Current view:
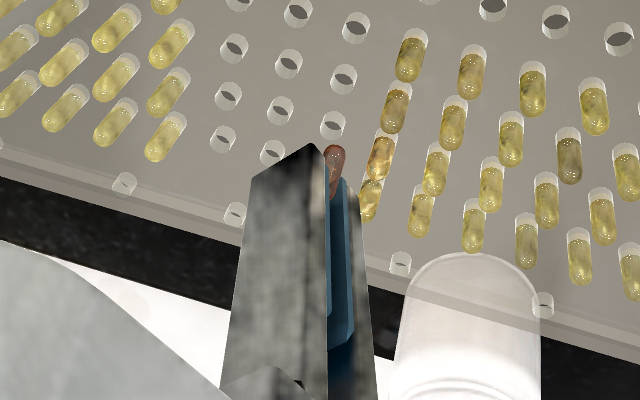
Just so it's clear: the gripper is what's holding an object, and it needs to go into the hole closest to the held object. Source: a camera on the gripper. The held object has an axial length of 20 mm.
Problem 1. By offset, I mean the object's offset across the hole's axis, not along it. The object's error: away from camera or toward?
Toward the camera.

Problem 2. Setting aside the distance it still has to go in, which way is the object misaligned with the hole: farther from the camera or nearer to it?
Nearer

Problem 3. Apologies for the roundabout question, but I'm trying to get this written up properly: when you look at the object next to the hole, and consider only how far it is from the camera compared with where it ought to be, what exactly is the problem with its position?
It's too close to the camera

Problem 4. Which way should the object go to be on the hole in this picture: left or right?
left

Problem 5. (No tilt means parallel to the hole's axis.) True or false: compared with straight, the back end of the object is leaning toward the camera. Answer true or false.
false

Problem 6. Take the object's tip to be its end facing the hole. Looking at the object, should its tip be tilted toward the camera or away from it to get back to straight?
away
